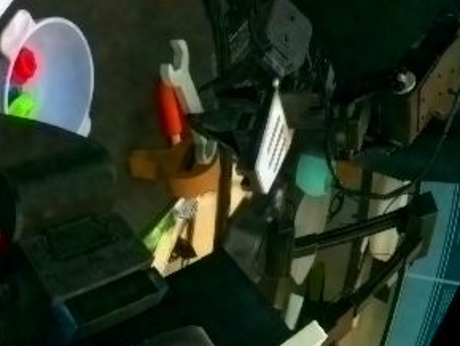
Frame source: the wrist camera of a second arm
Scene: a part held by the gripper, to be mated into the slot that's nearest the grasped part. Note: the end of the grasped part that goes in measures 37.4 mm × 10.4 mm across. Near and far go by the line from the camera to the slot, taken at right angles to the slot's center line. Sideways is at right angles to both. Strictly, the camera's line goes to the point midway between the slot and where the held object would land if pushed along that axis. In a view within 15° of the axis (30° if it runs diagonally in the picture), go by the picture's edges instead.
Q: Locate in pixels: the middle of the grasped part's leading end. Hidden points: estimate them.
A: (210, 155)
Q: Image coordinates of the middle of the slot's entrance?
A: (190, 157)
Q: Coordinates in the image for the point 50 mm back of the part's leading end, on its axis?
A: (199, 127)
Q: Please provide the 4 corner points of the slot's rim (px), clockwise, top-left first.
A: (190, 144), (201, 144), (190, 170), (178, 169)
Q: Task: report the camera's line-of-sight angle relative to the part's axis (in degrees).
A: 39°
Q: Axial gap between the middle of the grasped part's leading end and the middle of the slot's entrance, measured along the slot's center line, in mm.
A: 7.1 mm
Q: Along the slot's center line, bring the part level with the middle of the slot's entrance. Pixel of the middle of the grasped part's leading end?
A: (210, 160)
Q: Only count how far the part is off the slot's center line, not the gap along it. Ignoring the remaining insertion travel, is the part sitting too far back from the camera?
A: No.
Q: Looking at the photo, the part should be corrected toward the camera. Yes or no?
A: No
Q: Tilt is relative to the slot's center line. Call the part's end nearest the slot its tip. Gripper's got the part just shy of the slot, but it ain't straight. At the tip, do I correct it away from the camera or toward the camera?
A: Toward
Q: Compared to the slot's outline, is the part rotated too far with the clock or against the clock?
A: with
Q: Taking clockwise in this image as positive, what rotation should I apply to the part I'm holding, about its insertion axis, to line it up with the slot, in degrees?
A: -7°
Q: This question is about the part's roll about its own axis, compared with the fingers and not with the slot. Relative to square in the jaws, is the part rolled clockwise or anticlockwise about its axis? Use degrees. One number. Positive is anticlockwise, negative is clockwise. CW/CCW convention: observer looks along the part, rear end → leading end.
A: 2
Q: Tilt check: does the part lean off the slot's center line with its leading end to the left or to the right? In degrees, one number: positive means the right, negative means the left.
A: 10
